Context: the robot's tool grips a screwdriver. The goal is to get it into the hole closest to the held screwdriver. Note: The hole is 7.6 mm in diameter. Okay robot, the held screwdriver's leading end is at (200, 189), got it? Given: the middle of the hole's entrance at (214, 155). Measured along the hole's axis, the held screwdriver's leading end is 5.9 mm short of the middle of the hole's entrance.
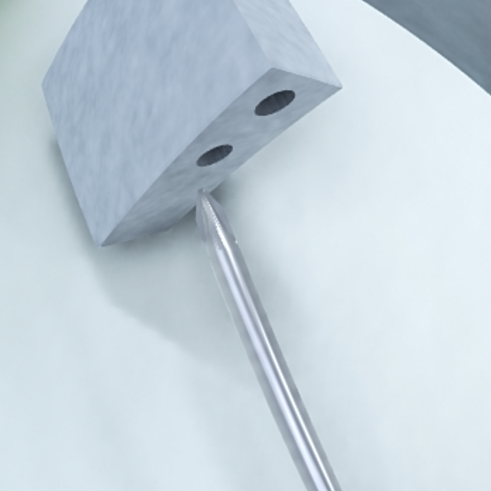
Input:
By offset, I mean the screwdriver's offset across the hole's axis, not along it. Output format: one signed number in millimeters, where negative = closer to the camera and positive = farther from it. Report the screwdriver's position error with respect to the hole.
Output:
-3
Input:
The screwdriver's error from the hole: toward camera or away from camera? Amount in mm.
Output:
Toward camera, 3 mm.
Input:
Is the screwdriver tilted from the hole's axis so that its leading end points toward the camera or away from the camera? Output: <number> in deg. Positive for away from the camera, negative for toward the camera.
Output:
+5
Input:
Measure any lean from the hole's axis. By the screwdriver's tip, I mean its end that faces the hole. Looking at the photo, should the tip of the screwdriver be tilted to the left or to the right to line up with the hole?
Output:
To the left.
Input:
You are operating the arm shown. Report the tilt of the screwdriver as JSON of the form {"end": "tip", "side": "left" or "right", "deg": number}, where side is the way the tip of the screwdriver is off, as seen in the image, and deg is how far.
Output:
{"end": "tip", "side": "right", "deg": 5}
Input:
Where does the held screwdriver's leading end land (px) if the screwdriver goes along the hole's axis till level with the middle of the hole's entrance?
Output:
(188, 162)
